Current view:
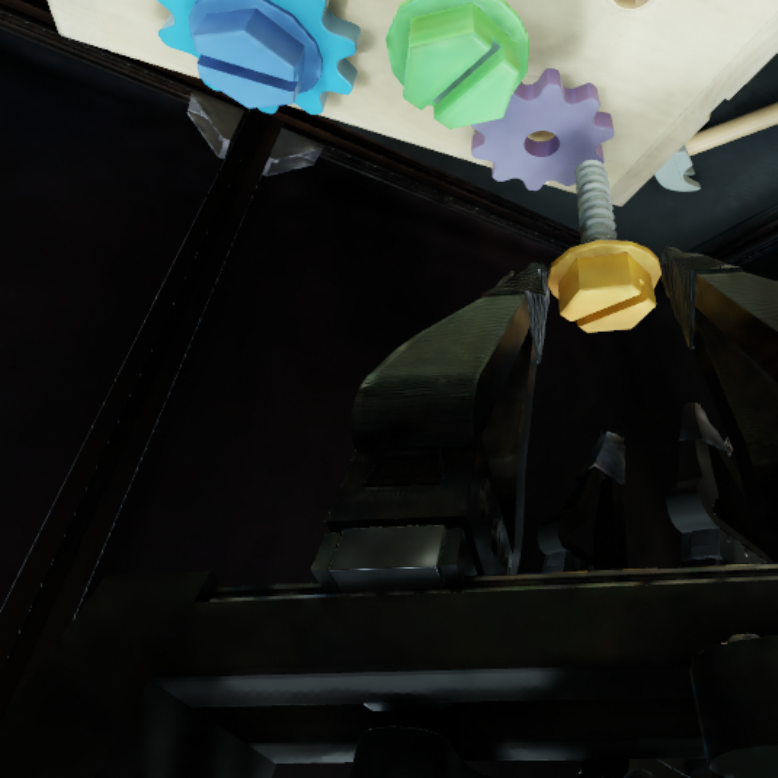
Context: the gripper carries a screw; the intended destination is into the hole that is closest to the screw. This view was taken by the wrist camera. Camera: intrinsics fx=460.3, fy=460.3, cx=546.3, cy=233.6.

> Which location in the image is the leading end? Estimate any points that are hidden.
(589, 169)

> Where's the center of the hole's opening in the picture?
(541, 144)

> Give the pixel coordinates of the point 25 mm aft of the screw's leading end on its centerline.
(595, 220)

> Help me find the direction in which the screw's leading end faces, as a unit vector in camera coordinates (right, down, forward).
[-0.02, -0.76, 0.65]

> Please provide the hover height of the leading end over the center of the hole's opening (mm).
10.6

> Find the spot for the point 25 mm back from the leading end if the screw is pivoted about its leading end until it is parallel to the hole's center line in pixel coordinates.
(597, 224)

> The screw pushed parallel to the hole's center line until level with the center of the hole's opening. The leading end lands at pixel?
(586, 149)

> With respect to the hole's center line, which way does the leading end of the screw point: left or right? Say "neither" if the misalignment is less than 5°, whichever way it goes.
neither

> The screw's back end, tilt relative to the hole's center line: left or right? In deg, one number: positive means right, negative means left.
-1

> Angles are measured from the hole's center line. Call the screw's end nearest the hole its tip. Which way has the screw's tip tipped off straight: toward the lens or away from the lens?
Away from the lens, by 6°.

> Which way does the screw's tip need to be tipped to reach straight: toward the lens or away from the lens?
Toward the lens, by 6°.

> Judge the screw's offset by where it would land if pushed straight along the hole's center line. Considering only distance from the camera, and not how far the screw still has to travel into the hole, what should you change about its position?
Move it closer to the camera

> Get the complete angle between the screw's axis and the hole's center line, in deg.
6
